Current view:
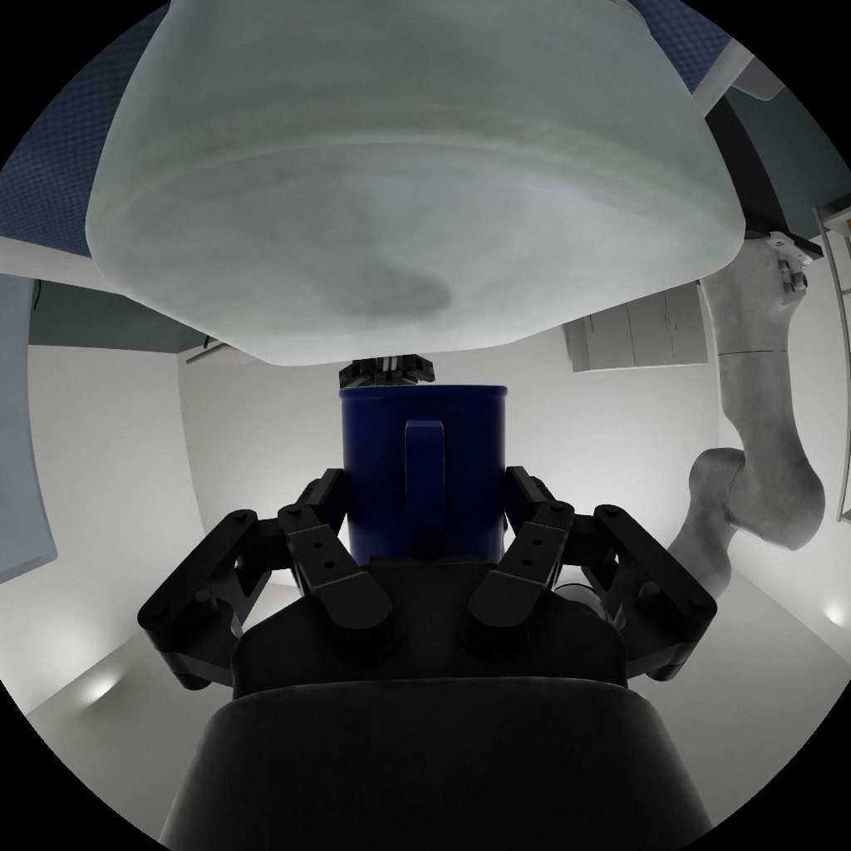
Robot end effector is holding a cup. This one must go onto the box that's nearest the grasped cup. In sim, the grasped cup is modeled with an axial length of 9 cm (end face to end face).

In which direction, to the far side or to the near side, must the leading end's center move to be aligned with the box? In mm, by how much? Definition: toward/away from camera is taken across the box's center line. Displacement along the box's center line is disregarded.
Can't tell exactly from this view: somewhere between 1 mm to the near side and 9 mm to the far side. I'd look again from closer, or from another side.
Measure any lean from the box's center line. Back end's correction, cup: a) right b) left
a
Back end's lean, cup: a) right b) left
b
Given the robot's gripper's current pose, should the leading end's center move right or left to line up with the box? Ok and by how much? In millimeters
1 mm right
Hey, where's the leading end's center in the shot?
(423, 386)
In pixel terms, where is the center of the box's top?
(419, 324)
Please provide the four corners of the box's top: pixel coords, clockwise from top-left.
(33, 258), (769, 263), (496, 348), (281, 370)
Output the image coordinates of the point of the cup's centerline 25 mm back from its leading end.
(424, 443)
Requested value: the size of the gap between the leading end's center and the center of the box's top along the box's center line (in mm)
29
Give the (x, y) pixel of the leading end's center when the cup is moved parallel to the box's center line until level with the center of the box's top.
(416, 321)
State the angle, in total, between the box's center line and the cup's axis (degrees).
5
